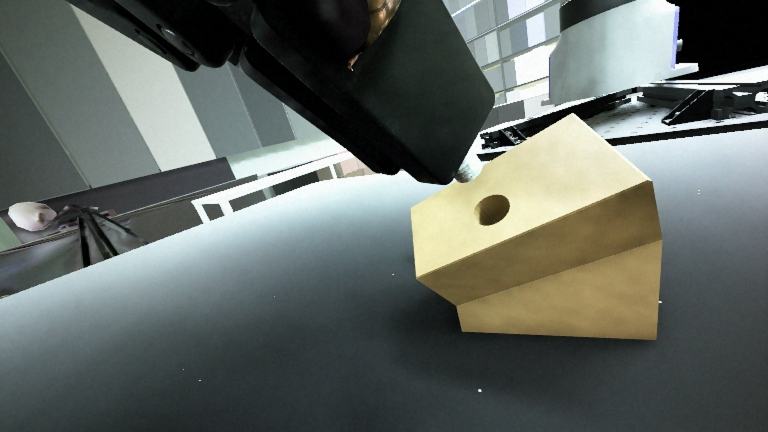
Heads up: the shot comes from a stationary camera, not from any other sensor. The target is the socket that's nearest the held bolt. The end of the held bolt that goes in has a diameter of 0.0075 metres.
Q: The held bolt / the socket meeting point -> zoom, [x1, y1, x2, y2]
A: [440, 130, 550, 240]
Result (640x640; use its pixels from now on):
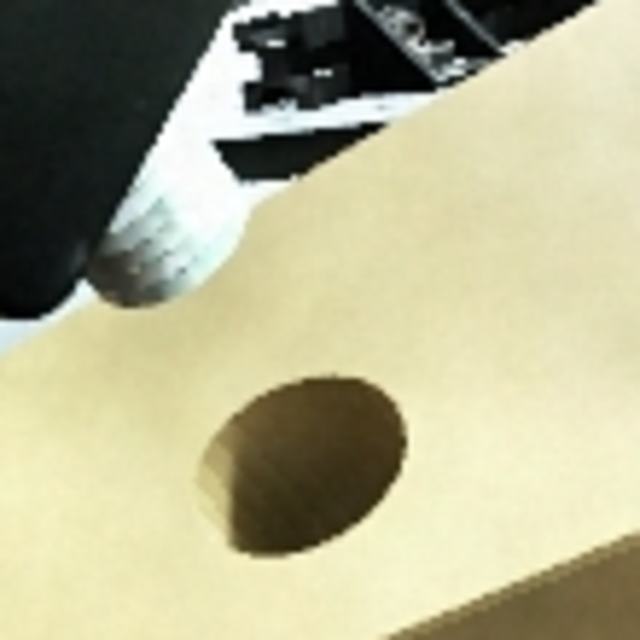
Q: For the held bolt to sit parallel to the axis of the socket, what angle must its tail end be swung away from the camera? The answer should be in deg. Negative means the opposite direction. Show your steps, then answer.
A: If it were straight, the held bolt would be seen about 52° from end-on
It's seen about 50° from end-on
Its tail end leans 52 - 50 = 2° toward the camera, so its leading end points away from the camera
Final answer: +2
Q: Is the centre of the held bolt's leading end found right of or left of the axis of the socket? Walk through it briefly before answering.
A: Leading end at (164, 237), socket at (294, 464)
Gap along the axis ≈ 18.0 mm
Pushed straight in, it lands at (337, 459)
Its miss has a component of 37.1 px right
Scale that way ≈ 20.71 px/mm
Offset = 37.1 / 20.71 = 1.8 mm
Final answer: right
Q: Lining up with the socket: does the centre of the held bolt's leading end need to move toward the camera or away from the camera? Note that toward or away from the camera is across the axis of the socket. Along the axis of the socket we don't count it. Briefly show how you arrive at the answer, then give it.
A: Leading end at (164, 237), socket at (294, 464)
Gap along the axis ≈ 18.0 mm
Pushed straight in, it lands at (337, 459)
Its miss has a component of 19.9 px toward the camera
Scale that way ≈ 14.72 px/mm
Offset = 19.9 / 14.72 = 1.4 mm
Final answer: away
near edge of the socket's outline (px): (347, 532)
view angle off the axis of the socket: 43 degrees
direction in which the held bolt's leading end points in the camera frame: [0.67, 0.50, 0.55]
